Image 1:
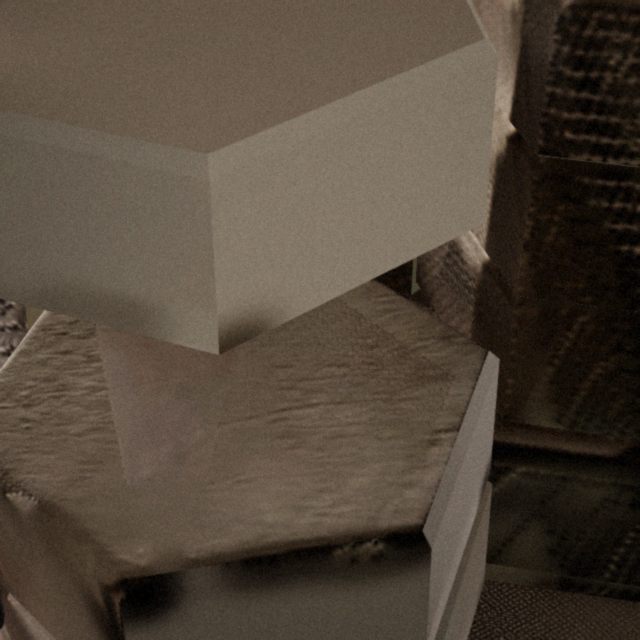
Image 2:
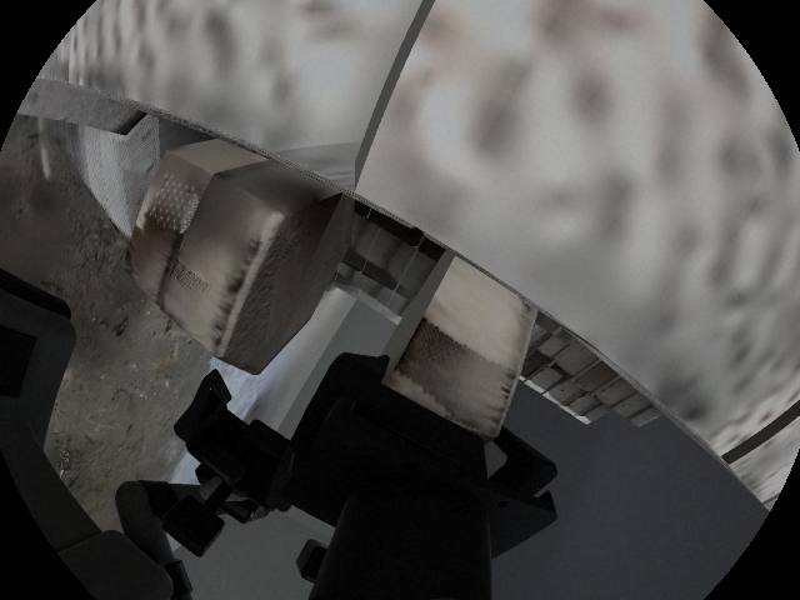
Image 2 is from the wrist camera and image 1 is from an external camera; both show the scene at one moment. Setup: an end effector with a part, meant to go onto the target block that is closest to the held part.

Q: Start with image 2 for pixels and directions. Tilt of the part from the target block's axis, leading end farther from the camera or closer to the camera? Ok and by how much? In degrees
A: 1° closer
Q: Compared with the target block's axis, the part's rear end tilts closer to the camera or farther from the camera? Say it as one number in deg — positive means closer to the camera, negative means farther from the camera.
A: -1
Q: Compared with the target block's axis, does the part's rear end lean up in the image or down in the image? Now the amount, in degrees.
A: 1° down
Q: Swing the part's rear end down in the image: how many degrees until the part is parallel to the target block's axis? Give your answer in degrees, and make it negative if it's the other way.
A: -1
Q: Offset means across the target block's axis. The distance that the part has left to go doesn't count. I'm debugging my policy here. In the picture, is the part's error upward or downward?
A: Upward
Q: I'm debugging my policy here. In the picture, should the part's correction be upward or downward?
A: Downward
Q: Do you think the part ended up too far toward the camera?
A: Yes
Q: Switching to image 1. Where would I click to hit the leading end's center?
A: [188, 161]
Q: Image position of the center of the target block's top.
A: [230, 387]
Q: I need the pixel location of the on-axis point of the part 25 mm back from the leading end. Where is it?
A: [184, 103]
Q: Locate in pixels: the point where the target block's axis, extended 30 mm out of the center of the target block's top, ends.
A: [227, 329]
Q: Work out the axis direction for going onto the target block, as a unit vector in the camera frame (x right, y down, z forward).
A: [0.01, 0.79, 0.61]
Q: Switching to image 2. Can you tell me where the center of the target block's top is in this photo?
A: [301, 285]
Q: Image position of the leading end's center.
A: [394, 340]
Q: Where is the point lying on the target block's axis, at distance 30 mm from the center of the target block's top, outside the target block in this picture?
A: [326, 301]
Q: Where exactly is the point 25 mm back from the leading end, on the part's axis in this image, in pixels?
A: [418, 354]
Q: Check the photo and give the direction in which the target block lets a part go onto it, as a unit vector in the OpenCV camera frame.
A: [-0.86, -0.51, 0.01]
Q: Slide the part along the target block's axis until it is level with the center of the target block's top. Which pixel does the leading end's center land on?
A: [297, 281]
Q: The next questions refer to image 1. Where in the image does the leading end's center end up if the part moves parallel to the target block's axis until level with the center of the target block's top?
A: [202, 373]
